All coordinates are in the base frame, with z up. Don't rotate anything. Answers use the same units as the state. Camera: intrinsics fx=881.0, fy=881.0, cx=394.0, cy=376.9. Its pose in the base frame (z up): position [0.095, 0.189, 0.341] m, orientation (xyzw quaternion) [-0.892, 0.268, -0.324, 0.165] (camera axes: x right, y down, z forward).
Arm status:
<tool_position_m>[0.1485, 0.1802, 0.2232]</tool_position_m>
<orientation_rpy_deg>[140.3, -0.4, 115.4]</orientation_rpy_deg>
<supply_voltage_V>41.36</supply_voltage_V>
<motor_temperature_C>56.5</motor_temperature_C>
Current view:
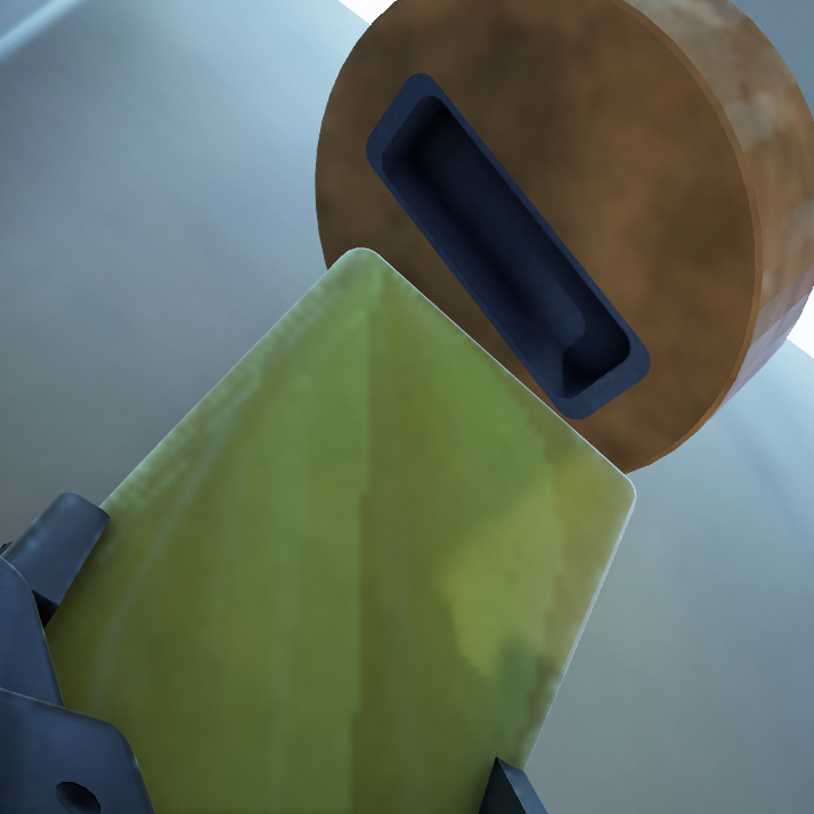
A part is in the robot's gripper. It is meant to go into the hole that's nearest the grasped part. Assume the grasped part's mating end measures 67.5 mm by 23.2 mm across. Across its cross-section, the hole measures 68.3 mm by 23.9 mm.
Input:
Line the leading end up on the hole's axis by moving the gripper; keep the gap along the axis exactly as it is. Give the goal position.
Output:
[0.1485, 0.2022, 0.2230]

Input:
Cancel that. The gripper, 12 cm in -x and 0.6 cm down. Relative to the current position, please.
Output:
[-0.1200, 0.0000, -0.0060]
